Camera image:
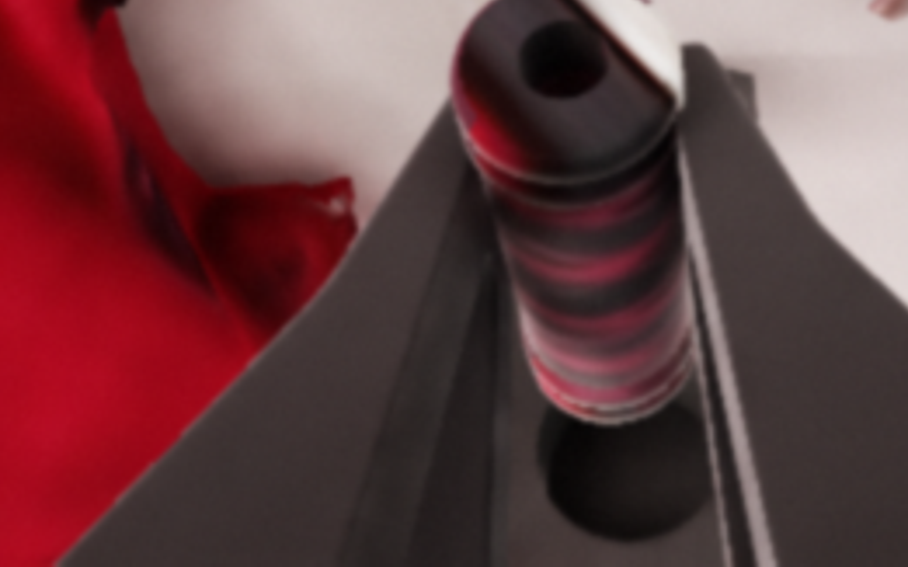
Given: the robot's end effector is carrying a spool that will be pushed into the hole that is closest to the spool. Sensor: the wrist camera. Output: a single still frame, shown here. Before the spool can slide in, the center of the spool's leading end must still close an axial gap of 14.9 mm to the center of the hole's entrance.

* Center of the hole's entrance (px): [630, 446]
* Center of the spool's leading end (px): [612, 343]
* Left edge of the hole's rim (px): [537, 464]
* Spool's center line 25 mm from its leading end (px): [593, 235]
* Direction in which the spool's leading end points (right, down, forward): [0.06, 0.57, 0.82]
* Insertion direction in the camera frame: [0.07, 0.60, 0.80]
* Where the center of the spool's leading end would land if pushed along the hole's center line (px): [622, 399]
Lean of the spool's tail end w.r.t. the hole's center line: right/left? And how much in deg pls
0°
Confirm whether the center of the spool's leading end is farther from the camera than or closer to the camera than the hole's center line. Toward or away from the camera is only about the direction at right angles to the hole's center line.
Farther
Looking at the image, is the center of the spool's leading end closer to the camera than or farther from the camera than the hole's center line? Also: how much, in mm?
5 mm farther
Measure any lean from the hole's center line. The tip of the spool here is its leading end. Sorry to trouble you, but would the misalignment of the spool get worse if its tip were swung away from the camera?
Yes
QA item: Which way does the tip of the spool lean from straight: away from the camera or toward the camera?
The tip leans 2° away from the camera.
